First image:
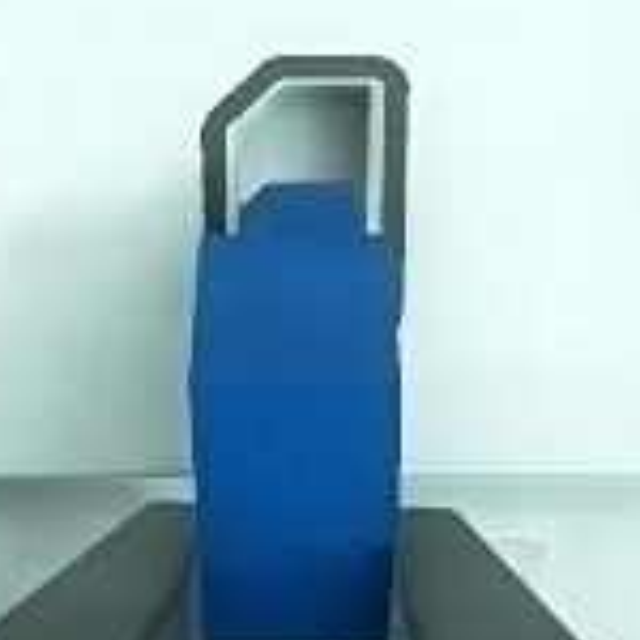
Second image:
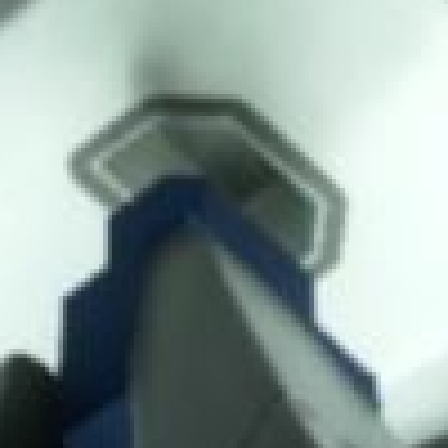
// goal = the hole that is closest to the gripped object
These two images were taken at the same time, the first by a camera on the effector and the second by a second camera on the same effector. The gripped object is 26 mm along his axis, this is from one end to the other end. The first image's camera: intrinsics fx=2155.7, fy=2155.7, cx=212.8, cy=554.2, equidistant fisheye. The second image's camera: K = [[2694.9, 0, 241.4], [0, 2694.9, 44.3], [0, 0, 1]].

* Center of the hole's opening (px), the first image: [304, 203]
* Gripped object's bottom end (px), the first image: [299, 284]
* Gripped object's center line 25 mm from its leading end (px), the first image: [298, 513]
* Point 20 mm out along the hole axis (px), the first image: [304, 343]
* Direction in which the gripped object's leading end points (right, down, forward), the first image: [0.03, -0.65, 0.76]
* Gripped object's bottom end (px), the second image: [219, 255]
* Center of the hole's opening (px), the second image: [223, 198]
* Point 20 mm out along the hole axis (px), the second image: [242, 370]
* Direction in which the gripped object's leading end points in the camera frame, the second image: [-0.02, -0.53, 0.85]
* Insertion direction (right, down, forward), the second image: [-0.07, -0.58, 0.81]
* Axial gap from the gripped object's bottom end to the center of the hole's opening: 9 mm
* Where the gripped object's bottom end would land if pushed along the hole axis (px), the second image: [211, 183]
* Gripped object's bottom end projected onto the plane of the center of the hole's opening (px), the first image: [299, 226]

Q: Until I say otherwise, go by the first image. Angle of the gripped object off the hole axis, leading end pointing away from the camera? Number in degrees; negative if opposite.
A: -4.5

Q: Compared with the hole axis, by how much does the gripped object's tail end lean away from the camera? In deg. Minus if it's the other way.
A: 4.5

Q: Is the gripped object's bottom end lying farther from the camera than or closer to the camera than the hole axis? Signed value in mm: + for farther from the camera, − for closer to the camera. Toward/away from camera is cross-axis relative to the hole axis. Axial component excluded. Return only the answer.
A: 2

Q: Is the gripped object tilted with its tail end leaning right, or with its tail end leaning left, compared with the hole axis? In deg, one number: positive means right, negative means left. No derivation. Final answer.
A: 0.1

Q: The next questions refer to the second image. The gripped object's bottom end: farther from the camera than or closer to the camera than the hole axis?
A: Closer
